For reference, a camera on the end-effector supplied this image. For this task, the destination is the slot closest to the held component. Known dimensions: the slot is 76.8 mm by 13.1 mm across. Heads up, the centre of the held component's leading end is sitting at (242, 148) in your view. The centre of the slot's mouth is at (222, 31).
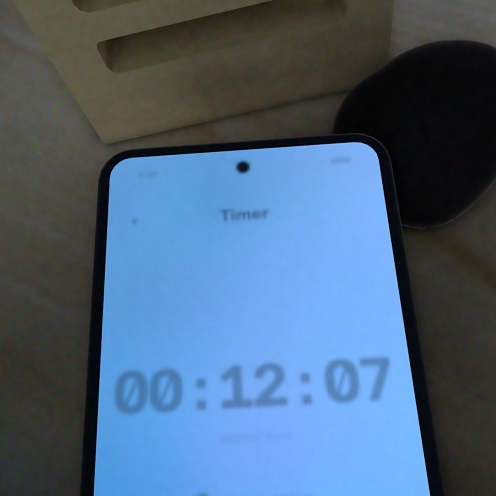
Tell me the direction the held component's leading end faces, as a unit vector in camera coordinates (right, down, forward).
[-0.05, -0.93, 0.35]

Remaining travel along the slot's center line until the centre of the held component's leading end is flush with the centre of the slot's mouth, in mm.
45.4 mm

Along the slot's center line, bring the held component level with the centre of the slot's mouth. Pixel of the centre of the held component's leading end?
(222, 32)

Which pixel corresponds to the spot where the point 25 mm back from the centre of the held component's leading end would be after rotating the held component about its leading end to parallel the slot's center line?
(257, 229)

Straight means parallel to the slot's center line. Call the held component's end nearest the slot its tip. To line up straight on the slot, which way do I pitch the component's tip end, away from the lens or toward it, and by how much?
Away from the lens, 7°

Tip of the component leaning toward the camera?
Yes

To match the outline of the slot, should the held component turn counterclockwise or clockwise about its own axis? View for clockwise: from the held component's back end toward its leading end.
Counterclockwise

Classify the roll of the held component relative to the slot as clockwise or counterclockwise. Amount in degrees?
5 degrees clockwise
